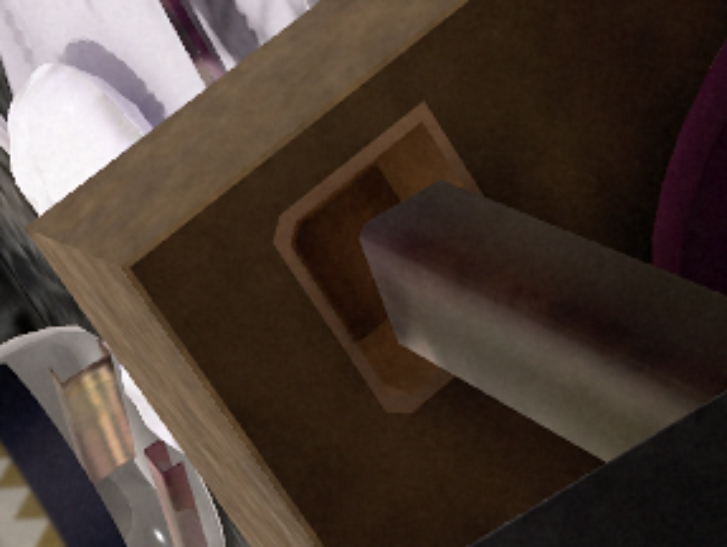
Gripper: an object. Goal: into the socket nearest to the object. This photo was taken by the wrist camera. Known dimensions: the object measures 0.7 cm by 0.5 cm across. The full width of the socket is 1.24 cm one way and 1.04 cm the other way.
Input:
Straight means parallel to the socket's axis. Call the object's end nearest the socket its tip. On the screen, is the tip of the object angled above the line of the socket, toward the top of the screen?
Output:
Yes
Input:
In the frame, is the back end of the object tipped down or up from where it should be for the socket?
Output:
down
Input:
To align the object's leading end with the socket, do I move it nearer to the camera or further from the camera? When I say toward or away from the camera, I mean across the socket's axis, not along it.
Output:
further
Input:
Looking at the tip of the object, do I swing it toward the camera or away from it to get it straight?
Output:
Away
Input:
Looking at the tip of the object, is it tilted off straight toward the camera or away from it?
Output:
Toward
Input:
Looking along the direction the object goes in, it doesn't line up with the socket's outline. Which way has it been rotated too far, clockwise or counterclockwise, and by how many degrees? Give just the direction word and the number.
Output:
clockwise 9
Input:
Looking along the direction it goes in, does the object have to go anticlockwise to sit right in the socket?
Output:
Yes
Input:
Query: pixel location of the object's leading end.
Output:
(420, 265)
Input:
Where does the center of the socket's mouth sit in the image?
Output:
(409, 264)
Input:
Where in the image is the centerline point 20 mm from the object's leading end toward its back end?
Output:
(692, 399)
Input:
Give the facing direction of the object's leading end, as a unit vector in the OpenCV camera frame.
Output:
[-0.41, -0.20, 0.89]
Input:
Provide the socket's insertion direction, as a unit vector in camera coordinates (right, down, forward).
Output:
[-0.35, -0.07, 0.93]
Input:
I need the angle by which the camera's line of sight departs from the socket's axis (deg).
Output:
28 deg
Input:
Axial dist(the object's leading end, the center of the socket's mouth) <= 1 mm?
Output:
no
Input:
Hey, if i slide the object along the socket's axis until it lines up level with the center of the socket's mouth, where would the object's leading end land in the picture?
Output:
(304, 234)
